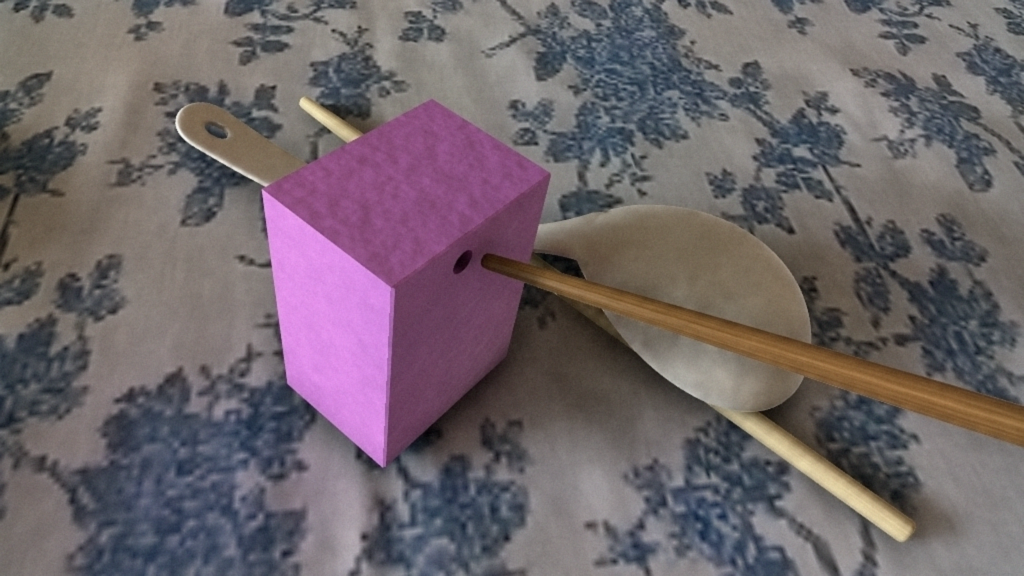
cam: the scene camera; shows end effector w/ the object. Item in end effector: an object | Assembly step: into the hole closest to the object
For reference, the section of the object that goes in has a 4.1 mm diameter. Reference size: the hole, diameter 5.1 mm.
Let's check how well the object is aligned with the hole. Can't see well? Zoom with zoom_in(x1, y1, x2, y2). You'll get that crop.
zoom_in(450, 200, 650, 400)
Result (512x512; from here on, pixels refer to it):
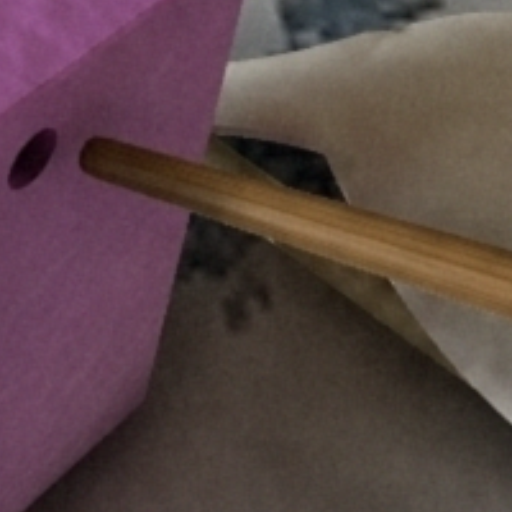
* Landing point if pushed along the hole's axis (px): (69, 142)
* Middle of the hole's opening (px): (32, 159)
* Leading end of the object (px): (85, 153)
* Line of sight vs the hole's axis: 66.4°
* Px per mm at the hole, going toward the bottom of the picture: 14.4
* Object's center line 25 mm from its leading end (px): (419, 256)
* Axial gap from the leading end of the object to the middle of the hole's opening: 1.5 mm
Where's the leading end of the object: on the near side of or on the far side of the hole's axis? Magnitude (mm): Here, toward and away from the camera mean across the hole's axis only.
Far side, 3.7 mm
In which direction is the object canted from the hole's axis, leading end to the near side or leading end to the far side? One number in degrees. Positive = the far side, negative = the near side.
-0.6
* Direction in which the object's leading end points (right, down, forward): [-0.91, -0.29, 0.31]
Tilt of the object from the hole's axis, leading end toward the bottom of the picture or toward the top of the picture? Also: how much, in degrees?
Down, 16.8°
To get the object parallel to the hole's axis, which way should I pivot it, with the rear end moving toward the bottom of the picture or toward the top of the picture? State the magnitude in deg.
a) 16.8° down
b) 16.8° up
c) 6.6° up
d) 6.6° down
a
